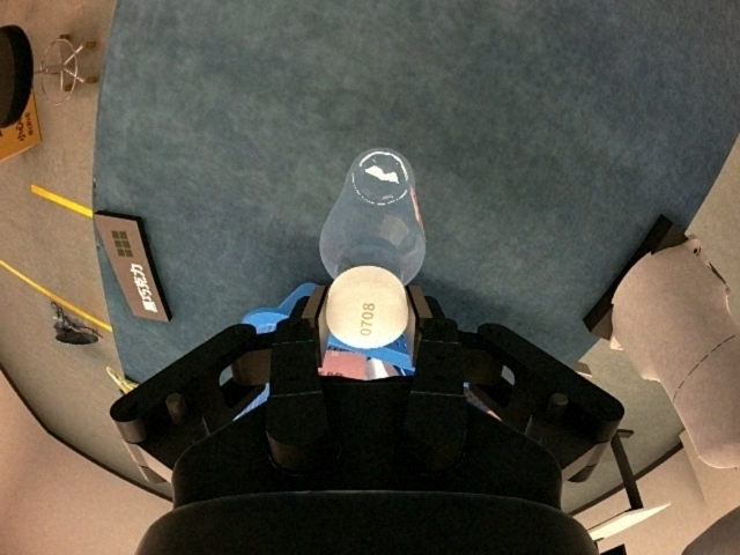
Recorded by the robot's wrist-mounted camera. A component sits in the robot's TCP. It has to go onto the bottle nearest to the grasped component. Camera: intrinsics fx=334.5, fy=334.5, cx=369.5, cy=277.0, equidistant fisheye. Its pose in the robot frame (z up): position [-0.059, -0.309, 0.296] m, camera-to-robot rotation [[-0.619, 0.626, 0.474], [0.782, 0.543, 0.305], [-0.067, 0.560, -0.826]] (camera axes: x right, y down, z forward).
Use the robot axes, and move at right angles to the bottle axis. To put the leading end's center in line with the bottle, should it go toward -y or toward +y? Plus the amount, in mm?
-y, 2.9 mm
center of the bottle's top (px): (367, 284)
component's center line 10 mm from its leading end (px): (367, 310)

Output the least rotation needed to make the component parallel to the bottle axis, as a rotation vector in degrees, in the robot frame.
[2, 4, 0]

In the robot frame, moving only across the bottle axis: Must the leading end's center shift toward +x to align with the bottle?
no
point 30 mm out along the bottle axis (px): (362, 327)
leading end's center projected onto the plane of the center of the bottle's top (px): (367, 292)
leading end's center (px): (367, 297)

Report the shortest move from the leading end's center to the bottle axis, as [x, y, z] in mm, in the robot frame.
[-3.6, -2.9, 0.0]

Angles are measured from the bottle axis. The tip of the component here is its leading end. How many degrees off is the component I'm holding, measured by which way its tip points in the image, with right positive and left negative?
-4°

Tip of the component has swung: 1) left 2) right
1

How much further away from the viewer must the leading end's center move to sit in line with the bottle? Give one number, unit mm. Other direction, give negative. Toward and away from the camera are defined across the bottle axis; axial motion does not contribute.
-4.6

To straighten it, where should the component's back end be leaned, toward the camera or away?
It should be leaned away from the camera.

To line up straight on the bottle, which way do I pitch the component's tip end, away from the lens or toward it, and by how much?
Toward the lens, 3°
